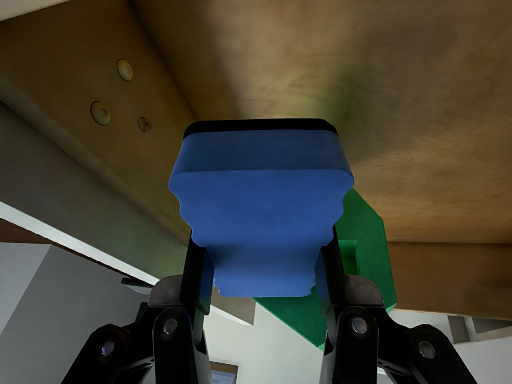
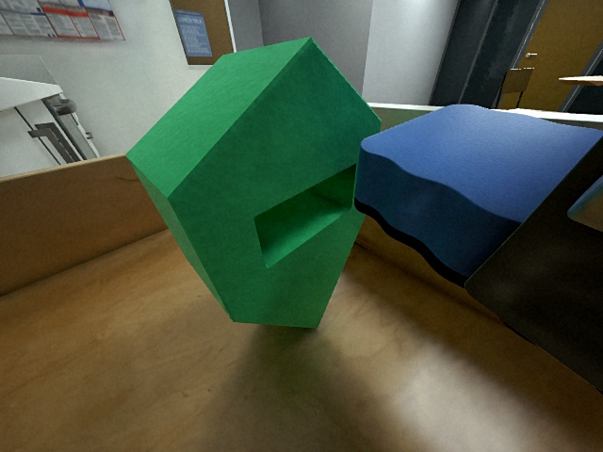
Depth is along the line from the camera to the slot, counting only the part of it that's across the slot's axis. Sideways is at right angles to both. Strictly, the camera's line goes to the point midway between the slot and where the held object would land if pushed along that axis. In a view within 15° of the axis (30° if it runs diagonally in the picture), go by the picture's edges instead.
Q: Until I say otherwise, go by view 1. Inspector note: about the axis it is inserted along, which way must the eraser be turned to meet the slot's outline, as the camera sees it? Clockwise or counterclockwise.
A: clockwise
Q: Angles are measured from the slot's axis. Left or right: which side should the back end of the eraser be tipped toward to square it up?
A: Left
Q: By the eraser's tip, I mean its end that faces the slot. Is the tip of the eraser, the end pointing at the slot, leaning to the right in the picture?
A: No
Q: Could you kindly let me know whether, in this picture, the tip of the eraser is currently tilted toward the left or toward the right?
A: The tip is tilted toward the left.
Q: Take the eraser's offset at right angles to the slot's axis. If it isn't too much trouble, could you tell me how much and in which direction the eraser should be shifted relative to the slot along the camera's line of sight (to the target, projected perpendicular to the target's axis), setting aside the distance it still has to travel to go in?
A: 1.8 mm away from the camera
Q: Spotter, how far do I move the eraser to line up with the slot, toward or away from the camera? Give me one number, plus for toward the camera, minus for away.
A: -1.8 mm
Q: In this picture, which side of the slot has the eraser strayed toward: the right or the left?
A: It has strayed toward the left.
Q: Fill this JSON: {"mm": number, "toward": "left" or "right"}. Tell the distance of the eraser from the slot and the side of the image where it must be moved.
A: {"mm": 34.7, "toward": "right"}
